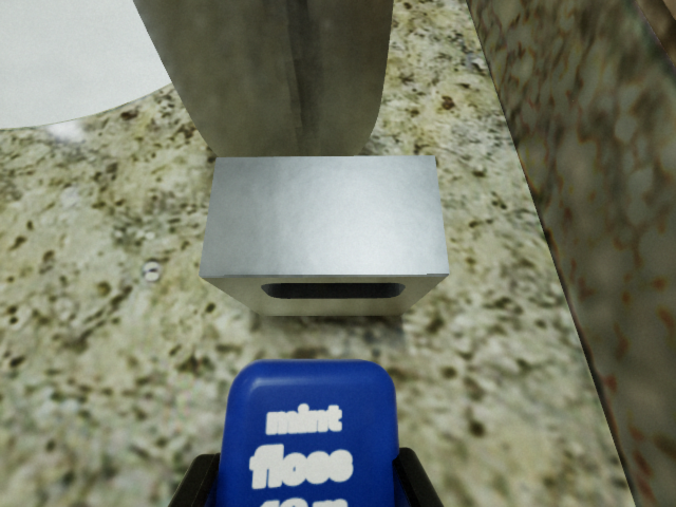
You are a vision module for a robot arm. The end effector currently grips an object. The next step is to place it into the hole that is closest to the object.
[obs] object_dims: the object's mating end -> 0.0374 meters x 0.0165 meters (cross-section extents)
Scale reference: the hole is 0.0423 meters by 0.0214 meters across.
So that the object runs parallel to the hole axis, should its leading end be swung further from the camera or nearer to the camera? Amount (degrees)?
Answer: further, 4°
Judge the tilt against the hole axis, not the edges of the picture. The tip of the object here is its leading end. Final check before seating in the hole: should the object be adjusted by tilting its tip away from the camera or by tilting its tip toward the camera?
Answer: It should be adjusted by tilting its tip 4° away from the camera.
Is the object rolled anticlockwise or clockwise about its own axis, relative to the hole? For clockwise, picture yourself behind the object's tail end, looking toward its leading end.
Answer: clockwise
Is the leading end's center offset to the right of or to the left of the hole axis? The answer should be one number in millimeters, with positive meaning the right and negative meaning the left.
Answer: -4.9
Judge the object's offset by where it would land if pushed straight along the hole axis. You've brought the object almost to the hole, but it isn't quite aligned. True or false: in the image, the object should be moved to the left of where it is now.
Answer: False
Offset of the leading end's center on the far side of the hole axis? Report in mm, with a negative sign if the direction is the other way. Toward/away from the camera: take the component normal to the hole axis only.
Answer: -17.8
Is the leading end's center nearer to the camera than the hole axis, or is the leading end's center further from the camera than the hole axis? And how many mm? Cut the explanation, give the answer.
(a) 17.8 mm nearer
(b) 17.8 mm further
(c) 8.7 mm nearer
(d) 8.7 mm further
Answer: a
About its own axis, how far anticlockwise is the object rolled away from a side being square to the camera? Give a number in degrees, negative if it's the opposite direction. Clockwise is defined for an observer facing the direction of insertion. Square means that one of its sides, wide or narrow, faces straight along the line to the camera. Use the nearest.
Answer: -10
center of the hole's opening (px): [333, 291]
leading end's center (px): [314, 359]
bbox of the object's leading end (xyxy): [244, 358, 382, 362]
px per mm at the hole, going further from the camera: 0.7
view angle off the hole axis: 77°
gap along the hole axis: 20.2 mm
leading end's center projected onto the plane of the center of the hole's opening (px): [316, 275]
